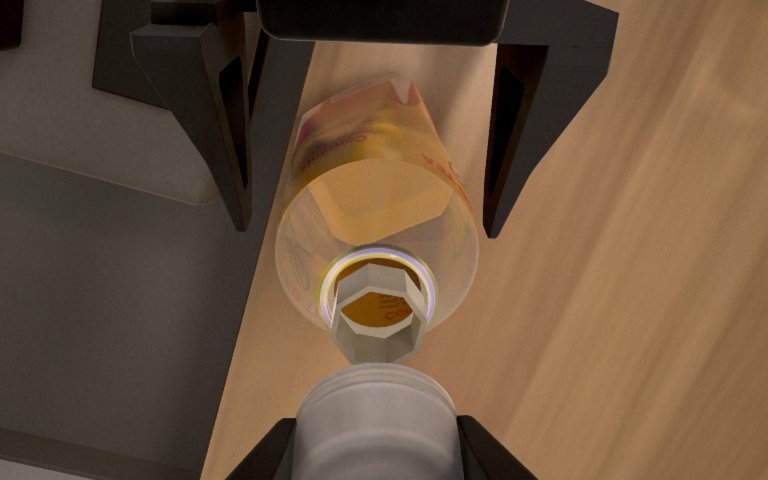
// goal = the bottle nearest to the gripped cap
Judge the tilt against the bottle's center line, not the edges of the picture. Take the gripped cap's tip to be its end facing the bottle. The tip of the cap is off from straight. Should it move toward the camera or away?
away

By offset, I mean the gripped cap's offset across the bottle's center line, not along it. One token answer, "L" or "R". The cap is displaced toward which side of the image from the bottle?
L

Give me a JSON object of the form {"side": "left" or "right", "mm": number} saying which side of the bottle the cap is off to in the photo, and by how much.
{"side": "left", "mm": 0.7}

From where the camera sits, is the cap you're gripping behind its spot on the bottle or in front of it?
In front

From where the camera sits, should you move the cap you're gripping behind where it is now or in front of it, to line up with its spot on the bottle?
Behind

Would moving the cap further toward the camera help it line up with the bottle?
No
